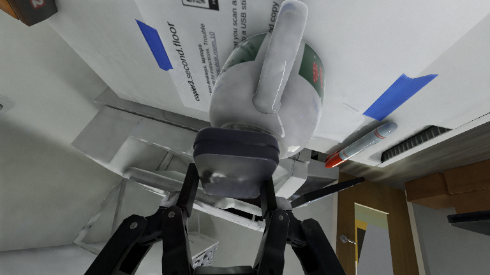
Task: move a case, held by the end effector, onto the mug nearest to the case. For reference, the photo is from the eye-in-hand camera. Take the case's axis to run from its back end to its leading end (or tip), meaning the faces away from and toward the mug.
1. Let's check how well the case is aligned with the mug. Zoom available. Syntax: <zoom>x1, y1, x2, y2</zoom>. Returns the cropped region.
<zoom>180, 80, 320, 220</zoom>
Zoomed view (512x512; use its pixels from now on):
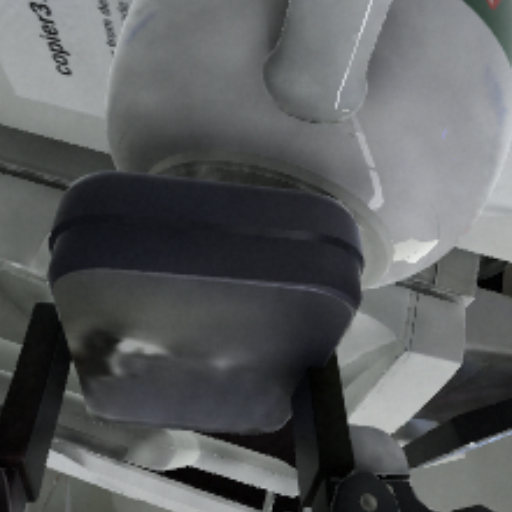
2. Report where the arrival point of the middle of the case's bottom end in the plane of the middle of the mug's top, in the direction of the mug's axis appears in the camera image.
(224, 233)
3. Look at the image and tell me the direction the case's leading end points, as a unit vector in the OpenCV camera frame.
[0.02, -0.81, 0.59]
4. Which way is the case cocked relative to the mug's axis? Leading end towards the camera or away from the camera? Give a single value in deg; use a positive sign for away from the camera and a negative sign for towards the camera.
+9
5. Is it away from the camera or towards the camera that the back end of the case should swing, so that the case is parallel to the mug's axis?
away
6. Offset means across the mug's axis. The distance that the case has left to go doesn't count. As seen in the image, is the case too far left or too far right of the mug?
Too far left
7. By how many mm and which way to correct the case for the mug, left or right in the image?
9.6 mm right
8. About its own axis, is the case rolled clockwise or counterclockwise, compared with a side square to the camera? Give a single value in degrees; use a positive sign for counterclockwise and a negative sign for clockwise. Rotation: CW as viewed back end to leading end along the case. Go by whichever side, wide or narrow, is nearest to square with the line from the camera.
-3
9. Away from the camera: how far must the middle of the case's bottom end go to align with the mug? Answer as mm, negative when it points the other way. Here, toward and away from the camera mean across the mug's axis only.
-4.3
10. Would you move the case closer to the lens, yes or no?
Yes
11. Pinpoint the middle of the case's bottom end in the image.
(201, 296)
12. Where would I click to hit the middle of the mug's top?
(260, 238)
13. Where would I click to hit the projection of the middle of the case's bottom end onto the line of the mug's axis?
(239, 303)
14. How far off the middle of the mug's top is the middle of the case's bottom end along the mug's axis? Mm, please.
19.0 mm
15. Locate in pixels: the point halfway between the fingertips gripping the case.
(184, 322)
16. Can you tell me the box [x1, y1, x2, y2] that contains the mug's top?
[142, 158, 389, 297]
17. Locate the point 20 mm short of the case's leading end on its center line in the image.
(196, 373)
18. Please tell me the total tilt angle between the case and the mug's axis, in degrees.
18°
